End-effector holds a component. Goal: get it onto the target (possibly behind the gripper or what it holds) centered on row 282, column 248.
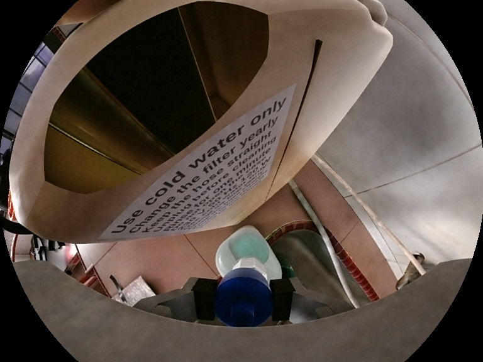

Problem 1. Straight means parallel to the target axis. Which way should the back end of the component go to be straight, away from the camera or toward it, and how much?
Away from the camera, 4 degrees.
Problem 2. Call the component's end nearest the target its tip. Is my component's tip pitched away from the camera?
Yes.
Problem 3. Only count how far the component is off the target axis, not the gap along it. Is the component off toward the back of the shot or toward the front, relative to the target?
Toward the back
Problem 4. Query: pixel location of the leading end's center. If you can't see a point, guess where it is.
(244, 289)
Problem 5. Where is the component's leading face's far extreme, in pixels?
(243, 310)
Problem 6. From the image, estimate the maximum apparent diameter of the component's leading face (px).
49 px
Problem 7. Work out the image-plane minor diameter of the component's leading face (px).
43 px
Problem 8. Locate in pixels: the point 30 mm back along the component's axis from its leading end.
(242, 311)
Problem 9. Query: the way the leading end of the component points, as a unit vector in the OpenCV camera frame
[0.04, 0.30, 0.95]
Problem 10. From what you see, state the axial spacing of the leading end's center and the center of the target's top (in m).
0.0034 m
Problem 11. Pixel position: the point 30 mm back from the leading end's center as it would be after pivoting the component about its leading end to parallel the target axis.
(241, 315)
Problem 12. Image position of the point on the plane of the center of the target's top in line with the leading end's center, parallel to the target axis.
(244, 287)
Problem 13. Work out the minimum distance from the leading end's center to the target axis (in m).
0.0046 m
